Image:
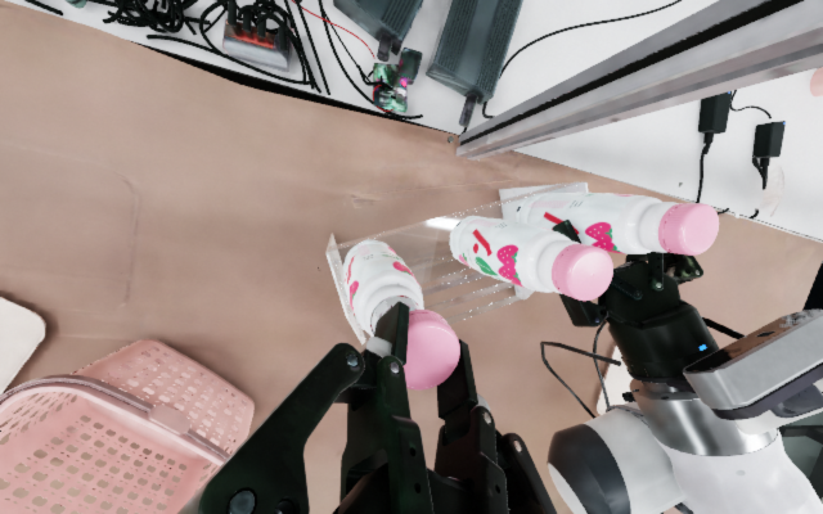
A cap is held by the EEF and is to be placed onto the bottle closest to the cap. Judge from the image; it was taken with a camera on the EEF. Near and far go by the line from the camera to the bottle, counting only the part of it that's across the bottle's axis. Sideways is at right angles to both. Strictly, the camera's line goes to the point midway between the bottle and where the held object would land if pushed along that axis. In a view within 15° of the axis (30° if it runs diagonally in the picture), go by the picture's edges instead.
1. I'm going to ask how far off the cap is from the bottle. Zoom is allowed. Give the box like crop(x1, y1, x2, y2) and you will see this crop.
crop(340, 290, 470, 420)
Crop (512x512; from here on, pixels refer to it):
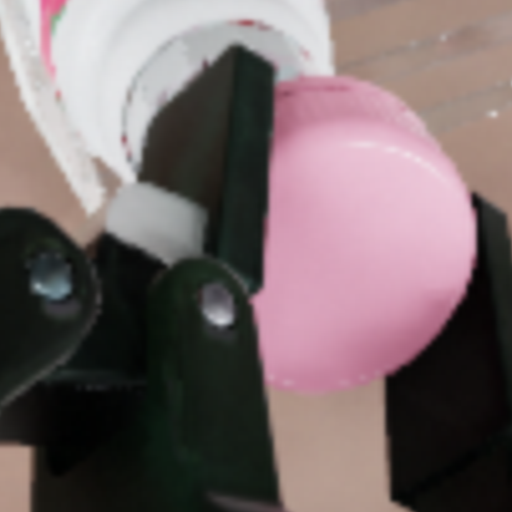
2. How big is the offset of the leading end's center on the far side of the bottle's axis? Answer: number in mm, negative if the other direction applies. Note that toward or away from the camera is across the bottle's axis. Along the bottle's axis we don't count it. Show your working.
Leading end at (308, 205), bottle at (242, 152)
Gap along the axis ≈ 17.8 mm
Pushed straight on, it lands at (280, 153)
Its miss has a component of 19.4 px farther from the camera
Scale that way ≈ 5.74 px/mm
Offset = 19.4 / 5.74 = 3.4 mm
Final answer: 3.4
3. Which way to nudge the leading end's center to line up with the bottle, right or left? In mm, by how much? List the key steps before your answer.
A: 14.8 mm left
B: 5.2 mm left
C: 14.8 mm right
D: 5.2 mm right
Leading end at (308, 205), bottle at (242, 152)
Gap along the axis ≈ 17.8 mm
Pushed straight on, it lands at (280, 153)
Its miss has a component of 33.0 px right
Scale that way ≈ 6.38 px/mm
Offset = 33.0 / 6.38 = 5.2 mm
Final answer: B
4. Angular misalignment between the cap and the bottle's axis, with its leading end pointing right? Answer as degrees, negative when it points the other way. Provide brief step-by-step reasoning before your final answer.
Leading end at (308, 205)
10 mm back along its center line: (327, 242)
If it were straight, that would be at (327, 240)
The difference has a component of 1.7 px left
At about 7.43 px/mm, that's 1.7 / 7.43 = 0.2 mm
Its back end leans asin(0.2 / 10) = 1° that way, so its leading end points right
Final answer: 1
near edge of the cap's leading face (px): (251, 93)
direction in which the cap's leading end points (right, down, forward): [-0.23, -0.22, 0.95]
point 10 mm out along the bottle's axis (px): (255, 180)
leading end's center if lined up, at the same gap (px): (267, 204)
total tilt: 2 degrees
